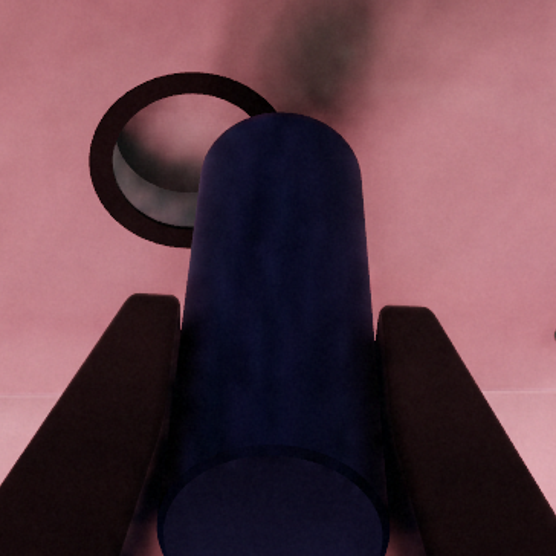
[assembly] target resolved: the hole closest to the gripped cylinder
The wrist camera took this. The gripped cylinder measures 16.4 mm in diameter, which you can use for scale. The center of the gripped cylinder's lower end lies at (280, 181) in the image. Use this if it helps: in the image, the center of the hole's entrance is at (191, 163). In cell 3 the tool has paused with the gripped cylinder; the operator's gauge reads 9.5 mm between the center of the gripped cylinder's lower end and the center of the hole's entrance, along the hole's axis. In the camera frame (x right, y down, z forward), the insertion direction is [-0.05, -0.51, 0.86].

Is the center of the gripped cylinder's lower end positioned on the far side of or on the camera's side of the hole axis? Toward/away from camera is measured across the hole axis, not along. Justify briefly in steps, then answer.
Leading end at (280, 181), hole at (191, 163)
Gap along the axis ≈ 9.5 mm
Pushed straight in, it lands at (274, 136)
Its miss has a component of 20.0 px towards the camera
Scale that way ≈ 8.01 px/mm
Offset = 20.0 / 8.01 = 2.5 mm
So: camera's side
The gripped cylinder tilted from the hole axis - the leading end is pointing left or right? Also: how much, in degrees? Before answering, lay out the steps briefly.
Leading end at (280, 181)
30 mm back along its center line: (276, 367)
If it were straight, that would be at (308, 368)
The difference has a component of 32.1 px left
At about 12.14 px/mm, that's 32.1 / 12.14 = 2.6 mm
Its back end leans asin(2.6 / 30) = 5° that way, so its leading end points right
So: right, 5°
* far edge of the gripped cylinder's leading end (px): (285, 248)
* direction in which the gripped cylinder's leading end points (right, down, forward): [0.04, -0.50, 0.86]
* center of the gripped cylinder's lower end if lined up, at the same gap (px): (193, 210)
